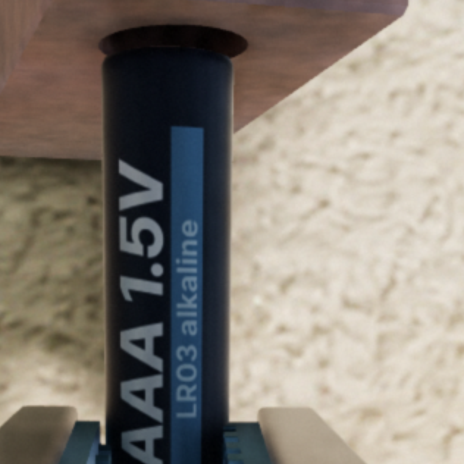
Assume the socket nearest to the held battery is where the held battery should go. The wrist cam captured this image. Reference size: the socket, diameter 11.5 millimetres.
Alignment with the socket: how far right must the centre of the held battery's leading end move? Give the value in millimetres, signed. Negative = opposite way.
0.5
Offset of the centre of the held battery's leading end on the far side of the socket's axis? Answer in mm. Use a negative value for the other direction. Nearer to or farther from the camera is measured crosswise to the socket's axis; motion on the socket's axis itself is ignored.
-0.2
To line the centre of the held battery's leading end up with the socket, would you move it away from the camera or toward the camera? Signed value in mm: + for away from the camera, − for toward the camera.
0.2
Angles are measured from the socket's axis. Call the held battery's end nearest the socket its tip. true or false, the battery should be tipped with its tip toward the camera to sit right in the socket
false
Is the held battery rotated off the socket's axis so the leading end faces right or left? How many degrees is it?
right, 1°
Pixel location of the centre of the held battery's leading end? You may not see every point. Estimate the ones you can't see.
[167, 56]
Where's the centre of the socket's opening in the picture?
[173, 46]
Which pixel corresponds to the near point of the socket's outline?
[173, 24]
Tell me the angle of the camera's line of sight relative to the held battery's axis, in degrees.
79°
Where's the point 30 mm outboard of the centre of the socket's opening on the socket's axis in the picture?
[177, 441]
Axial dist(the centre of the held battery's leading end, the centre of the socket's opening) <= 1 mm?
yes
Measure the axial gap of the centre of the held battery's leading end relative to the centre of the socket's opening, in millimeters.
0.8 mm
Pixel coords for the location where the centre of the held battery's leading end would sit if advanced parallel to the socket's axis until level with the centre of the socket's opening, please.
[167, 45]
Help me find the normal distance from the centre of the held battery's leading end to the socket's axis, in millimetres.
0.5 mm
